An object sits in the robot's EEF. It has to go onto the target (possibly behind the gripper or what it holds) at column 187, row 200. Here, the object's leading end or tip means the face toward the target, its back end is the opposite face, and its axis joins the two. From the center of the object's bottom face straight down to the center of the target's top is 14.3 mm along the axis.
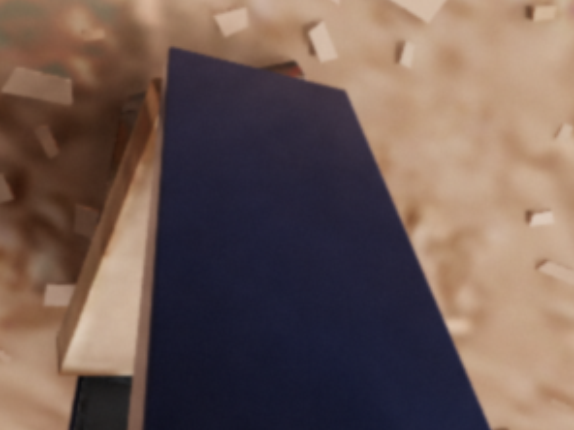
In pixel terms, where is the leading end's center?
(184, 226)

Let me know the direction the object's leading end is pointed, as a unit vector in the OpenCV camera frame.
[-0.22, -0.52, 0.82]

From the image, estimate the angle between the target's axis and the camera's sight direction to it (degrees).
21

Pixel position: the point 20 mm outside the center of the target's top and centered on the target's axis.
(186, 245)

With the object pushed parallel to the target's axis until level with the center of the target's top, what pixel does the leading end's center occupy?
(185, 196)

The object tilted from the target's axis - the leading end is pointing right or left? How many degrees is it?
12° left

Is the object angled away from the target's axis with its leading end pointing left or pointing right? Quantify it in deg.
12° left

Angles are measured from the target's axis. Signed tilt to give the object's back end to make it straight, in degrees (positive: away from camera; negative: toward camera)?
-18°

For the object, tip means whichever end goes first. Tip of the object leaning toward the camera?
Yes
